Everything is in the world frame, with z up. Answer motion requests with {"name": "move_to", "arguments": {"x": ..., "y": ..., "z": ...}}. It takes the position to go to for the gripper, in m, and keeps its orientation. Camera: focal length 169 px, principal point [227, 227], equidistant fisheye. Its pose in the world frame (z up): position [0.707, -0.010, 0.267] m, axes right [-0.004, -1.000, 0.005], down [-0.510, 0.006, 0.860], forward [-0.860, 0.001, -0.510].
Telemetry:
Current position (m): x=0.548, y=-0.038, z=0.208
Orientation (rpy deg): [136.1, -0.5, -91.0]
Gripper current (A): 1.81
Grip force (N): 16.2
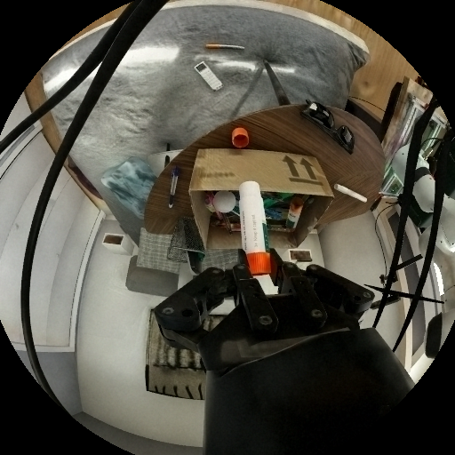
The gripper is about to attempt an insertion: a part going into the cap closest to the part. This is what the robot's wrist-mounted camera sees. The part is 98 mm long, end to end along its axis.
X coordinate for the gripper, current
0.548

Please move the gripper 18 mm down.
{"name": "move_to", "arguments": {"x": 0.548, "y": -0.038, "z": 0.190}}
